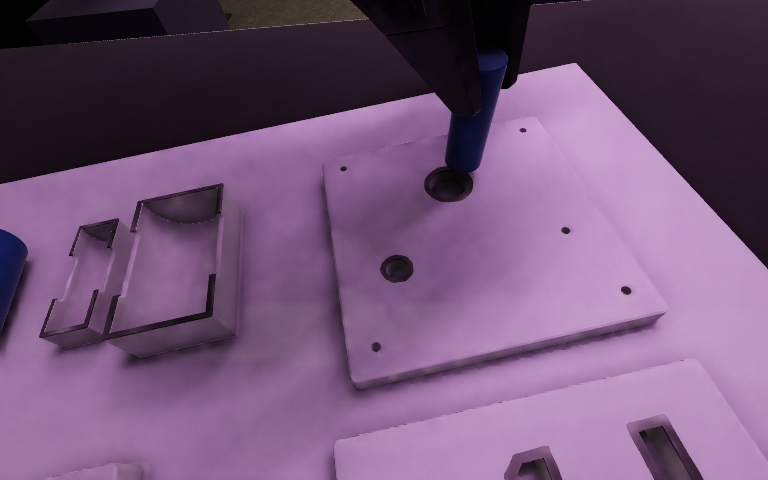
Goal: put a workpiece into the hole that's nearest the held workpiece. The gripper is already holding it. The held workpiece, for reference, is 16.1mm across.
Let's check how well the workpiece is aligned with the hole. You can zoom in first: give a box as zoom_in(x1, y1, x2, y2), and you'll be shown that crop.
zoom_in(360, 20, 590, 250)
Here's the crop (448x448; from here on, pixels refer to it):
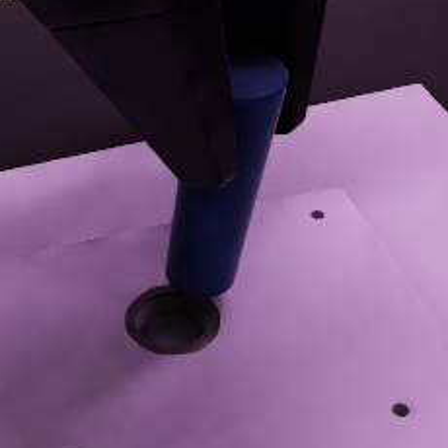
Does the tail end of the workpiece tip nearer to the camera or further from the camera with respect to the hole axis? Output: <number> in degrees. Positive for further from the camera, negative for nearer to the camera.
-3
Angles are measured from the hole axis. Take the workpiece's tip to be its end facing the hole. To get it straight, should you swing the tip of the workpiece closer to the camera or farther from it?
closer
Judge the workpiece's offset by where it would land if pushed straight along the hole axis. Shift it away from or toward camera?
Toward
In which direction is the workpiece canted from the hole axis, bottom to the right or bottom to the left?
Left
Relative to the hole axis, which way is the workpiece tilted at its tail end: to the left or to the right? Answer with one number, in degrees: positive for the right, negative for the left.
4
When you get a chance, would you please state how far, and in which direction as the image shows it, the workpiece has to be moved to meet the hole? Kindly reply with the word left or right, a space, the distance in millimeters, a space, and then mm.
left 5.6 mm
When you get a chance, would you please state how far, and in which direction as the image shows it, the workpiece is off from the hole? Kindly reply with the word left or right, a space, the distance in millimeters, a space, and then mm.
right 5.6 mm
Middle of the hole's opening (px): [171, 318]
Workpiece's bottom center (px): [199, 273]
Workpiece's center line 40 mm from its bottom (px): [231, 120]
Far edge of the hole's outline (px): [174, 292]
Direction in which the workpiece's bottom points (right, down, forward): [0.04, 0.51, 0.86]
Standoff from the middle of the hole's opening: 6.6 mm
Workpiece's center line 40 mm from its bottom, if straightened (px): [214, 112]
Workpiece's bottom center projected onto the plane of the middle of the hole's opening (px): [197, 293]
